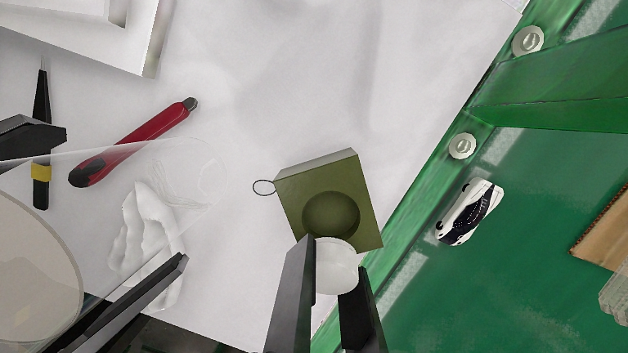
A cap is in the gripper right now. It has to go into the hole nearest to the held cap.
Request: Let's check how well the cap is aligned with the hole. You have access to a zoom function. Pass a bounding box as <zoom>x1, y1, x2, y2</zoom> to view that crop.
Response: <zoom>210, 150, 380, 320</zoom>
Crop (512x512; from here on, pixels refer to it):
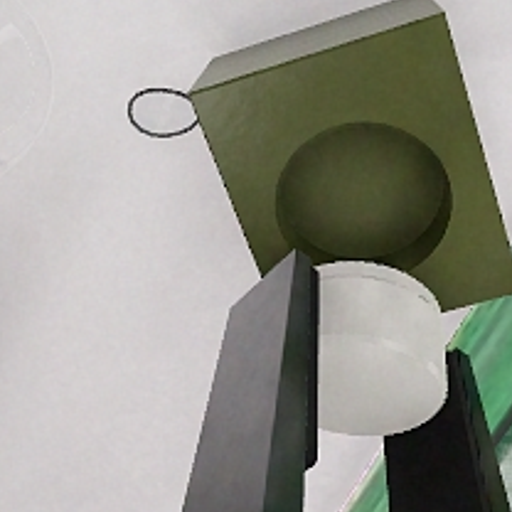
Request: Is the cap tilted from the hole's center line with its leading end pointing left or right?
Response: right
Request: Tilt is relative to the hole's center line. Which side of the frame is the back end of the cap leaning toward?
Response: Left
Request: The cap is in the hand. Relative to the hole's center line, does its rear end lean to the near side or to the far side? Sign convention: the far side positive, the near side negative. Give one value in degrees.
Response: +18
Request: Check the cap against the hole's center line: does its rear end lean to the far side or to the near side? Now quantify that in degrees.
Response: 18° to the far side
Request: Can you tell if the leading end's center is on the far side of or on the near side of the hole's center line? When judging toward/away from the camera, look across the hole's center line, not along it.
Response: far side
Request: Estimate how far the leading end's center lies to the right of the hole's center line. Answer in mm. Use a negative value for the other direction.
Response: -3.4
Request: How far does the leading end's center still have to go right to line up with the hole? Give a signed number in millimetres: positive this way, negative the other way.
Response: +3.4
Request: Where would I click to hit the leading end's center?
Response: (358, 315)
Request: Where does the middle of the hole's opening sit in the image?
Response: (363, 205)
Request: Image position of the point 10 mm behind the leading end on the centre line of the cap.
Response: (356, 354)
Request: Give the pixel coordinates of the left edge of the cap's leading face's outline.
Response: (277, 313)
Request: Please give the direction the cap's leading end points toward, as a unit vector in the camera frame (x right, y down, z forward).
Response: [0.10, -0.57, 0.82]
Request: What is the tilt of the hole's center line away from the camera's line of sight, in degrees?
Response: 27
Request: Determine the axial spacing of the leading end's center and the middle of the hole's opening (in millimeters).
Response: 10.3
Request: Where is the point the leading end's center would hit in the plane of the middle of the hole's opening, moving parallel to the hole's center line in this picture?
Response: (356, 289)
